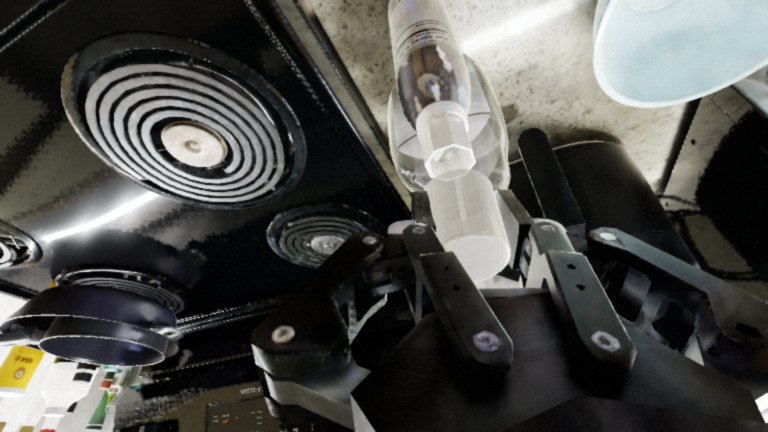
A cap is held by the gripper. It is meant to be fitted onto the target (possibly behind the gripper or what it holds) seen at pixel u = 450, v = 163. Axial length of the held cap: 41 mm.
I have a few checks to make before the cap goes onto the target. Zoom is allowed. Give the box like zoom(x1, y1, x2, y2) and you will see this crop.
zoom(300, 50, 550, 300)
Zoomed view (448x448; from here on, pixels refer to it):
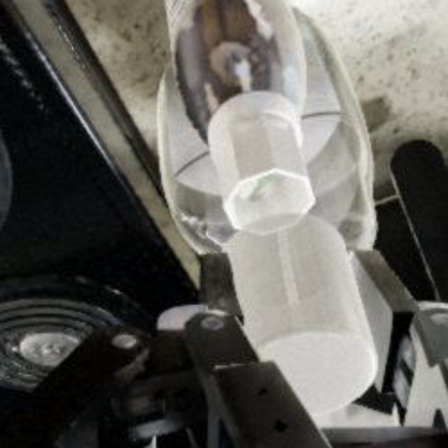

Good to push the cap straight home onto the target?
No. Tilt the cap's rear end 9° away from the camera, pivoting on its leading end. Shift the cap 9.5 mm away from the camera. Then guide it straight on.

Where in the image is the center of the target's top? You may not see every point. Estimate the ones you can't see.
(269, 203)

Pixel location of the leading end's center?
(281, 263)

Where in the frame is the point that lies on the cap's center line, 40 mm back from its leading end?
(305, 374)

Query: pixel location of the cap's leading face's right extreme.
(345, 249)

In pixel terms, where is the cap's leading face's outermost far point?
(291, 306)

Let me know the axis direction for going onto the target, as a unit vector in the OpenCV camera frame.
[-0.05, -0.80, 0.60]

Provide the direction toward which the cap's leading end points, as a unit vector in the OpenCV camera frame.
[0.01, -0.70, 0.72]

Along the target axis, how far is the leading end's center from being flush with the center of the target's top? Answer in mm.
33.2 mm

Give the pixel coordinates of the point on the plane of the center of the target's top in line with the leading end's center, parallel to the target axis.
(263, 183)
